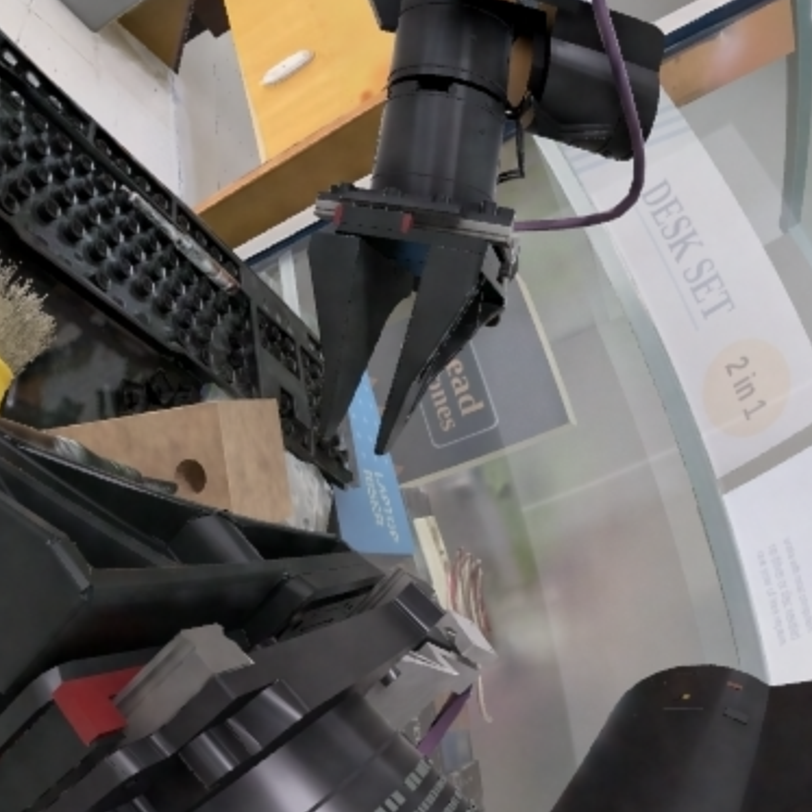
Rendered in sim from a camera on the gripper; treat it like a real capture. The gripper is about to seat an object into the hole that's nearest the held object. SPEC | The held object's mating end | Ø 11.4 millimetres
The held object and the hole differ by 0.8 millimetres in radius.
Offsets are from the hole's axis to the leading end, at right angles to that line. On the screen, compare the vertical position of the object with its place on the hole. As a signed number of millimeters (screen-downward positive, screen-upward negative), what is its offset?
+2 mm

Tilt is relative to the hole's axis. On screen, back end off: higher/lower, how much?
Higher, 10°

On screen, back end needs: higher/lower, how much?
Lower, 10°

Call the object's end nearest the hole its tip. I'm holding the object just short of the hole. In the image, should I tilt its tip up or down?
Up
